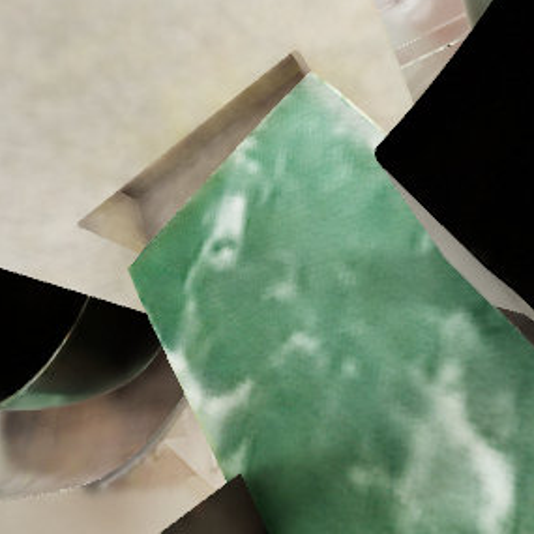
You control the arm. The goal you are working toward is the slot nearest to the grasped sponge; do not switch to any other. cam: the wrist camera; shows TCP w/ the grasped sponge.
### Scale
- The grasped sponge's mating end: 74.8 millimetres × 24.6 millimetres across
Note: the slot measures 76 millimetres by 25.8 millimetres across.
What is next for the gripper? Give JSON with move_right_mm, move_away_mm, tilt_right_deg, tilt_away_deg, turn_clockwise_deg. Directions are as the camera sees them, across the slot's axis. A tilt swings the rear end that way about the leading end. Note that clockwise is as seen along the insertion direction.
{"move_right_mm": -4.3, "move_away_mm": -5.4, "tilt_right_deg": -9, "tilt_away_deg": -5, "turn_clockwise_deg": 5}
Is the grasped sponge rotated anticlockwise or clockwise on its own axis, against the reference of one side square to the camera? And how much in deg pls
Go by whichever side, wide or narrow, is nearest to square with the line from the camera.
16° anticlockwise
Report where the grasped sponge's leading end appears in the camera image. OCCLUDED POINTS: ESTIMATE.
(239, 186)
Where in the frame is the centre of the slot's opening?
(214, 166)
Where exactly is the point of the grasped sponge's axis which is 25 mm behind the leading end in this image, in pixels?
(284, 244)
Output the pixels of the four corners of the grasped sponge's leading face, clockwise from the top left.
(307, 66), (345, 115), (188, 278), (123, 265)
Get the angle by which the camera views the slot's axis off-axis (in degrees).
40
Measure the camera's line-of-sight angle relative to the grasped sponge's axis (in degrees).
49
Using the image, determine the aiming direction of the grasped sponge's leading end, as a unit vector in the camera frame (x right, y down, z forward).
[-0.58, -0.67, 0.46]
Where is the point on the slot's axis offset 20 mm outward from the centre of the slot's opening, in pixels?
(234, 212)
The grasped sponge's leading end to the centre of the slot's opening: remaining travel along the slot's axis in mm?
6.0 mm
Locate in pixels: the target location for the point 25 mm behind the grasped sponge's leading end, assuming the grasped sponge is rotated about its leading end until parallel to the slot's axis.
(268, 248)
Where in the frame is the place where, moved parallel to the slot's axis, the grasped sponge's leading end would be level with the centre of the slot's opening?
(233, 173)
